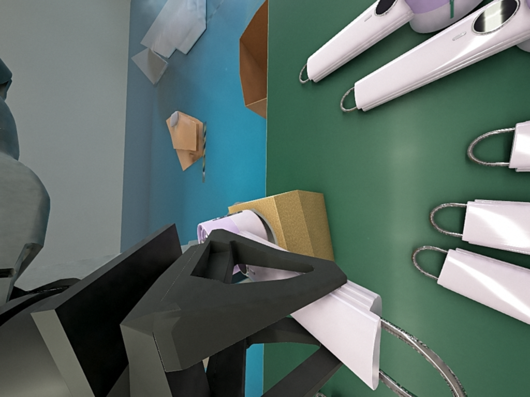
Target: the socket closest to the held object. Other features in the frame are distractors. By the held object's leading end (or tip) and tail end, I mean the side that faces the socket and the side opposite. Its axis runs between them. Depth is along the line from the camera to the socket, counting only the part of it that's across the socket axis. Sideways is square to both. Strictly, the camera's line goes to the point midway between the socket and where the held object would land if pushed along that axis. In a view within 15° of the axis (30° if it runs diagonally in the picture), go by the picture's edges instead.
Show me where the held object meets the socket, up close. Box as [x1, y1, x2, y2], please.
[190, 170, 310, 290]
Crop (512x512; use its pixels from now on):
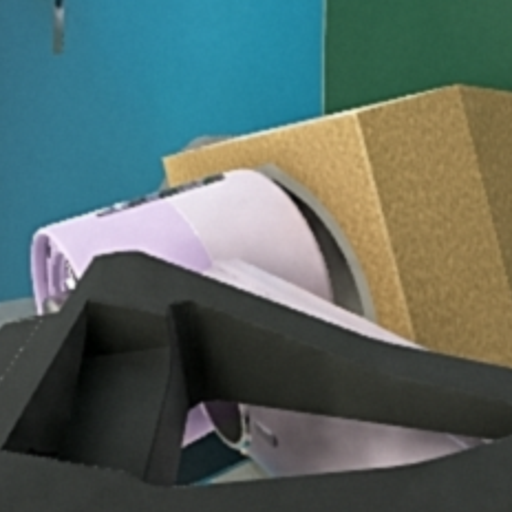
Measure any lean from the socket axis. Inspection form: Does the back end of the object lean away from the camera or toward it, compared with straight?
The back end leans 2° away from the camera.
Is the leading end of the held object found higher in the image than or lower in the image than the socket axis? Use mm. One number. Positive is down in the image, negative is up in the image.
-8.0
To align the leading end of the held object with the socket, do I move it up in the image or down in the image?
Down
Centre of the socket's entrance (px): (287, 292)
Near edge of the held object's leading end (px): (321, 245)
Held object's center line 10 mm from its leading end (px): (241, 282)
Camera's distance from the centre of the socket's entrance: 20.9 cm
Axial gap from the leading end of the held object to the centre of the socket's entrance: 4.4 mm
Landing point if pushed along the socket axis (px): (281, 265)
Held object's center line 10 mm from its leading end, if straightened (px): (242, 282)
